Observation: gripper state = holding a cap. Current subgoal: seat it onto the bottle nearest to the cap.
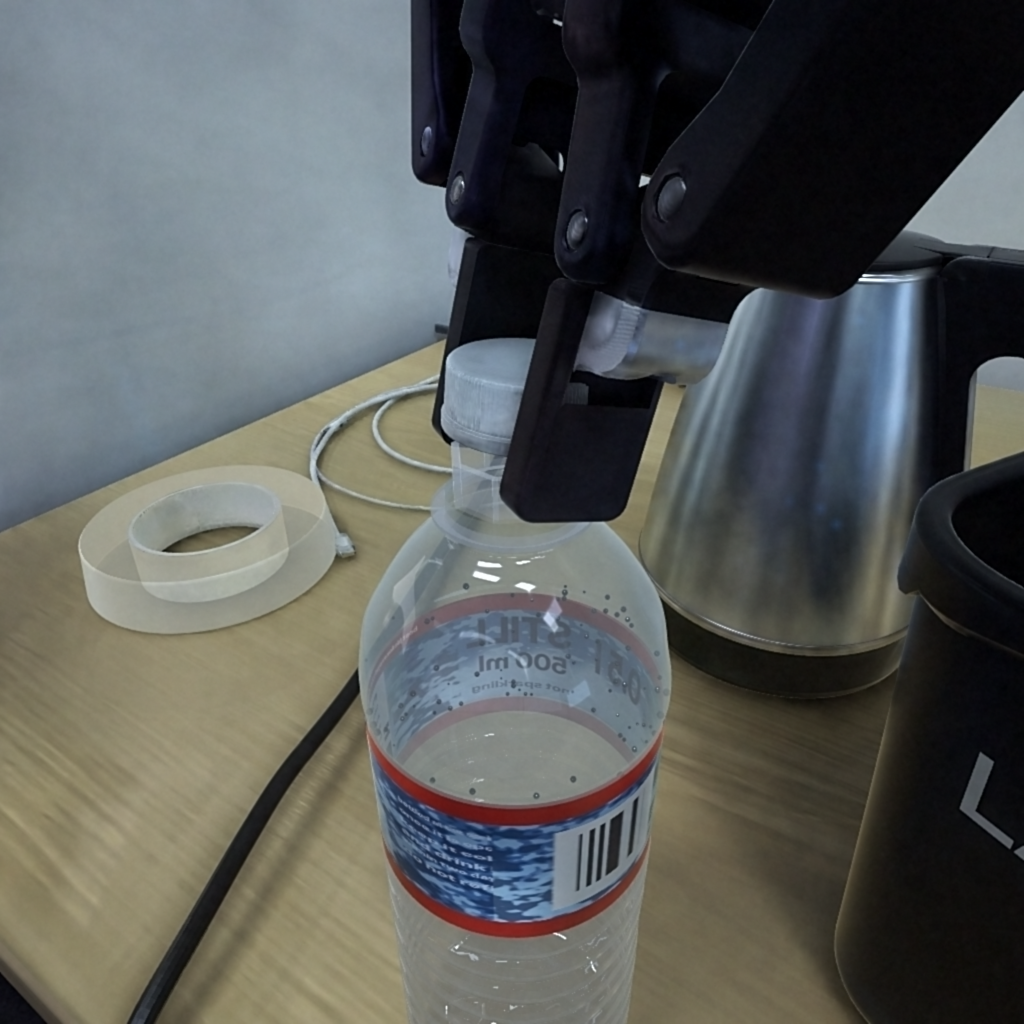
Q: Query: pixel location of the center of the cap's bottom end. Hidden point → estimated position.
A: [521, 425]

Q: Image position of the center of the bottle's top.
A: [512, 450]

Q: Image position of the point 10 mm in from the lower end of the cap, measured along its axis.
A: [525, 371]

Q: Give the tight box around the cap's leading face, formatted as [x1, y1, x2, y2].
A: [441, 397, 601, 459]

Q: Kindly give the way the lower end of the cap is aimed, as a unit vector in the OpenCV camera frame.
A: [-0.06, 0.88, 0.48]

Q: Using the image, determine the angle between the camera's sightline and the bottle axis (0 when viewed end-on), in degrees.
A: 64 degrees

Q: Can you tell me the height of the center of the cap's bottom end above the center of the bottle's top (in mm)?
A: 3.7 mm

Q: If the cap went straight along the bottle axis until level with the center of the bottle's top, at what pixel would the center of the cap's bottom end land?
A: [521, 444]

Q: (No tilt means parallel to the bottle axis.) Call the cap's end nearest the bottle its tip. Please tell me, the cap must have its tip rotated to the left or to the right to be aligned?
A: To the right.

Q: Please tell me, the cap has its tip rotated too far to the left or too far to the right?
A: Too far to the left.

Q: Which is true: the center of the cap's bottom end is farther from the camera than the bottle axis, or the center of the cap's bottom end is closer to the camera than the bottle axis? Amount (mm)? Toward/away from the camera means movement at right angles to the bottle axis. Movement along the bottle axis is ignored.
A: farther, 2.5 mm

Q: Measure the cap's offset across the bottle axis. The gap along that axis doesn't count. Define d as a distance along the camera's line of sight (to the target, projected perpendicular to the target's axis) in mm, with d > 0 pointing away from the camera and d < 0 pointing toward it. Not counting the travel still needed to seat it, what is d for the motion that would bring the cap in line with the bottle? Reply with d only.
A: -2.5

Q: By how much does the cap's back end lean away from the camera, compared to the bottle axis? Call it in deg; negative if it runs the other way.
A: +2

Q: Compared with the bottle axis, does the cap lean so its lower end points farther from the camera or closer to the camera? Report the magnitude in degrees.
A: closer, 2 degrees

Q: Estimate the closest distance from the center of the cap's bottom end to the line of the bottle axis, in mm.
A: 3.0 mm
